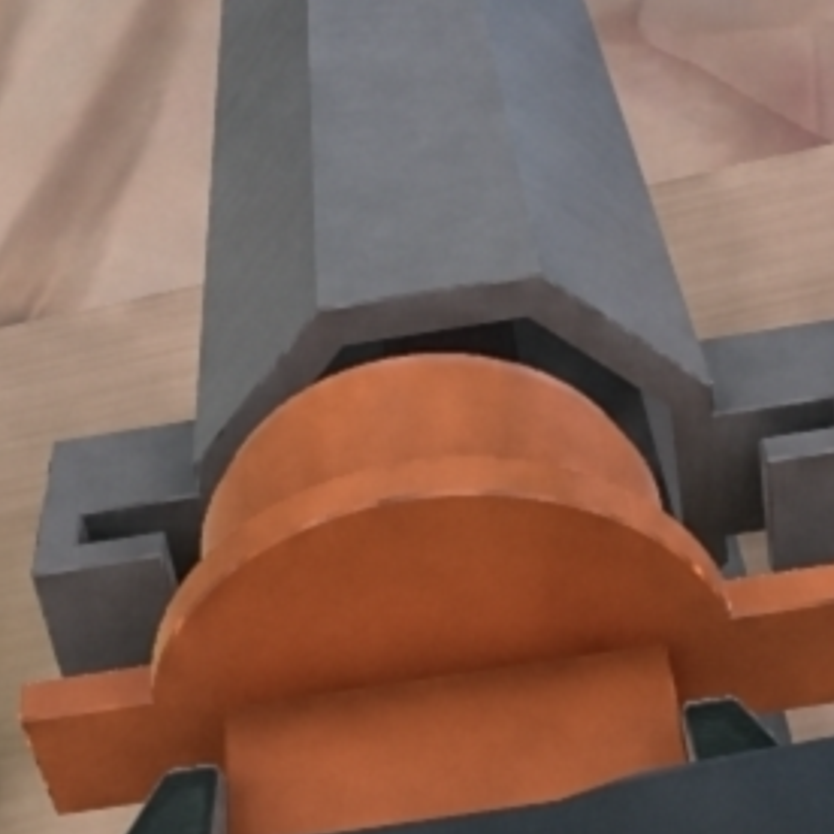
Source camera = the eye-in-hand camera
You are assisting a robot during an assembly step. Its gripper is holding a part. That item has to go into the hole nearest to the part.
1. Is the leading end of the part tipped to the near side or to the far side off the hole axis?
Near side

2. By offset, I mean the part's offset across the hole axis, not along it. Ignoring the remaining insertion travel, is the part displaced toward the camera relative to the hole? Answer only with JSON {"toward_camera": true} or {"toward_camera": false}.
{"toward_camera": true}

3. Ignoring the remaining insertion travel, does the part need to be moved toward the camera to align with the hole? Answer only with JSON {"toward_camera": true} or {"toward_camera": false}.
{"toward_camera": false}

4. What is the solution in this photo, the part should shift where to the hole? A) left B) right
B

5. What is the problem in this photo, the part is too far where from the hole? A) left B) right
A
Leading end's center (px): x=429, y=515
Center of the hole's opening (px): x=466, y=516
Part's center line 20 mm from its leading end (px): x=448, y=691
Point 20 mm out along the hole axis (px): x=483, y=644
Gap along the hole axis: 16.2 mm
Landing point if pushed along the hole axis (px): x=419, y=417
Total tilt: 10.3°
